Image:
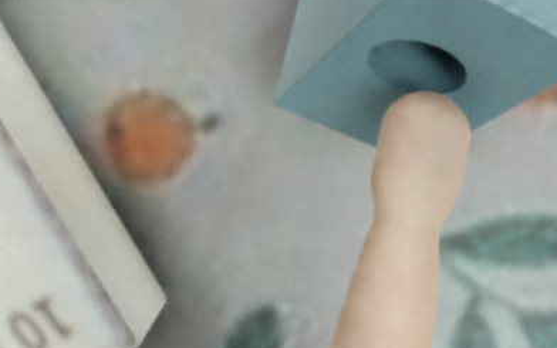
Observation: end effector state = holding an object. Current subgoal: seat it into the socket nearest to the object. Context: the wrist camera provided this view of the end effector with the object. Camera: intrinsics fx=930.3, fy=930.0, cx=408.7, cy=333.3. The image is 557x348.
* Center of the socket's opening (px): (416, 68)
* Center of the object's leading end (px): (433, 96)
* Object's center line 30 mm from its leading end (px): (397, 269)
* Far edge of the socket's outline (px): (412, 92)
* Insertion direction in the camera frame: [0.19, -0.95, 0.23]
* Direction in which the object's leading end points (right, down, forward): [0.19, -0.96, 0.18]
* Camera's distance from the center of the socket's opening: 15.7 cm
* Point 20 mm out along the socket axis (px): (392, 181)
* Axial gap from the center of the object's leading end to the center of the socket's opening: 2.9 mm
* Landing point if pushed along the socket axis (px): (436, 80)
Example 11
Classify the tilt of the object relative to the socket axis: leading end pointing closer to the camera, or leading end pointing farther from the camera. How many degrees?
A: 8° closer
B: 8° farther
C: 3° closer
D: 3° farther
C
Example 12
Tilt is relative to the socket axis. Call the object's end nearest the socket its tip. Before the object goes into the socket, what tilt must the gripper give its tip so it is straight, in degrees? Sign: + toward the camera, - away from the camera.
-3°
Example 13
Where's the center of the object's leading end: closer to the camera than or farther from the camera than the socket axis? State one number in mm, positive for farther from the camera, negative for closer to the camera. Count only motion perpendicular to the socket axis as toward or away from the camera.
2.3
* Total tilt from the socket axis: 3°
